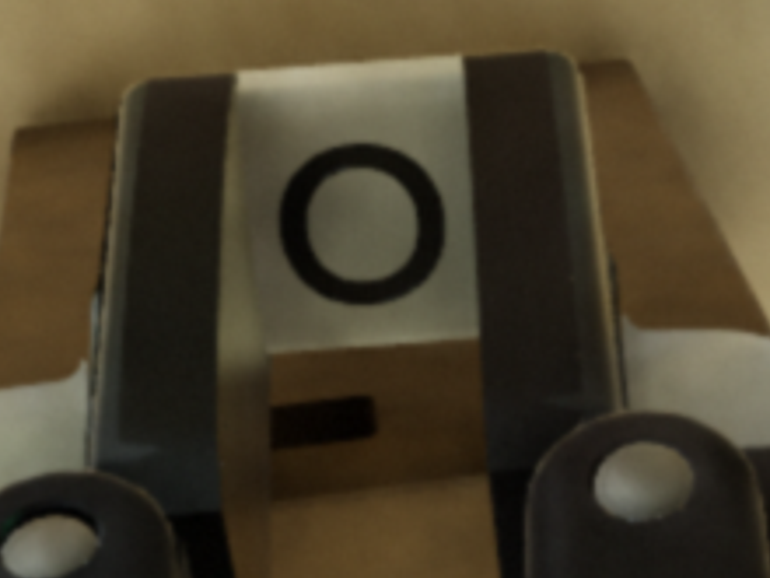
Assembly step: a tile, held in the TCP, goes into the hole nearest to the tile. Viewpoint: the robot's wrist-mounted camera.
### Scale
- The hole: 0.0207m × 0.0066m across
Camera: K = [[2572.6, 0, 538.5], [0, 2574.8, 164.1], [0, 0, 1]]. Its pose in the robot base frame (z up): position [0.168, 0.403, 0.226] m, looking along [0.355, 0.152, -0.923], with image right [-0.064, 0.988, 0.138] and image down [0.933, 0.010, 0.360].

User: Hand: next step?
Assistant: Roll the tile 6.3° anticlockwise, as seen from its back end. Shift the tile 10.6 mm to the left and 2.1 mm away from the viewer. Then push it straight in.

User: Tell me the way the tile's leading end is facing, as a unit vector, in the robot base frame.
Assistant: [0.99, 0.13, 0.01]

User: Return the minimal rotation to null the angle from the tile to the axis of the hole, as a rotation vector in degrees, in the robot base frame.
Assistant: [0, 1, 0]

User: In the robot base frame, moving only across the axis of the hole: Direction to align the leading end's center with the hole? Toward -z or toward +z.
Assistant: -z
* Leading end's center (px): (373, 335)
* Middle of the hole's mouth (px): (227, 433)
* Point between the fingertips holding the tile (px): (358, 177)
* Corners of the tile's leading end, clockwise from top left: (237, 331), (511, 310), (513, 340), (232, 361)
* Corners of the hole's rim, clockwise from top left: (77, 430), (373, 393), (381, 436), (74, 476)
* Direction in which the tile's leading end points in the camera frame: [0.07, 0.93, 0.36]
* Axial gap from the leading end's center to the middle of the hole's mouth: 7.0 mm
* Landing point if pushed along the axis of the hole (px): (383, 428)
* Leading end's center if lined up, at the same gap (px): (215, 341)
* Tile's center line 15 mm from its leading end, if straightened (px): (352, 128)
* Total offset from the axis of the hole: 10.8 mm
